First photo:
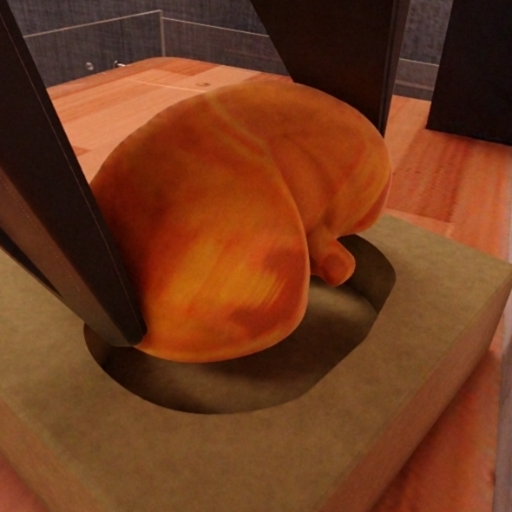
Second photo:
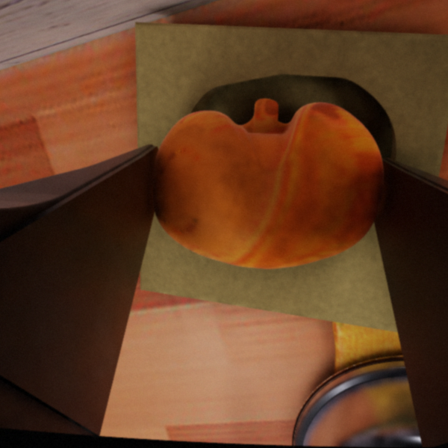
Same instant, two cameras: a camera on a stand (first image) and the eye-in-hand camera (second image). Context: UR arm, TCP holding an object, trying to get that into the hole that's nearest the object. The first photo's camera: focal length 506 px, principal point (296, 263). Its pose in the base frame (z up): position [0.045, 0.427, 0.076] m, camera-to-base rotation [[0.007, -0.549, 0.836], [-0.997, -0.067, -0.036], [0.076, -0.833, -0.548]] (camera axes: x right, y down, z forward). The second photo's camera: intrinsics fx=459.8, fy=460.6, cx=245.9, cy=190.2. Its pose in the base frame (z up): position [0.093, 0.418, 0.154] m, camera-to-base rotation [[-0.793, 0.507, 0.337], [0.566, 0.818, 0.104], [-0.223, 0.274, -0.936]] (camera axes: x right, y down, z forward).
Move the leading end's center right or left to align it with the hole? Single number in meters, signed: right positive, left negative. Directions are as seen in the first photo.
0.002
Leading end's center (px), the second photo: (265, 182)
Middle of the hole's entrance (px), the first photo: (253, 286)
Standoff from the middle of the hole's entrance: 0.009 m
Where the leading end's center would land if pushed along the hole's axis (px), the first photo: (244, 267)
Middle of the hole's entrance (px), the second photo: (283, 157)
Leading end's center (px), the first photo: (245, 230)
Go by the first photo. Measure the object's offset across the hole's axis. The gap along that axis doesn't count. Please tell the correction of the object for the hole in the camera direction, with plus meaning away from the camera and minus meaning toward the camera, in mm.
-6 mm
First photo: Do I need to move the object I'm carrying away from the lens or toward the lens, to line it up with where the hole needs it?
I need to move it toward the lens.
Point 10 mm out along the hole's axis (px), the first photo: (255, 242)
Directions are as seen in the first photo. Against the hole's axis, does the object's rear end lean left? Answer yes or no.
Yes
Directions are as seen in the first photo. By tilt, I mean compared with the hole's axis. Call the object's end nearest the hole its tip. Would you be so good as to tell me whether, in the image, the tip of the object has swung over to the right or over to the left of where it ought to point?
It has swung 6° over to the right.
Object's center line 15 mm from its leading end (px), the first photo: (238, 167)
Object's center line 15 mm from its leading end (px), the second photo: (268, 193)
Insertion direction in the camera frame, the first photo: [-0.08, 0.83, 0.55]
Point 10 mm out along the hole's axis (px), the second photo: (278, 164)
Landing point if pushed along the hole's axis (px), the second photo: (271, 174)
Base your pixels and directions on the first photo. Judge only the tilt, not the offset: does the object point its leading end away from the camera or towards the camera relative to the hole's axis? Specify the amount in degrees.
13 degrees away
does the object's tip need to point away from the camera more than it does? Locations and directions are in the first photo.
no
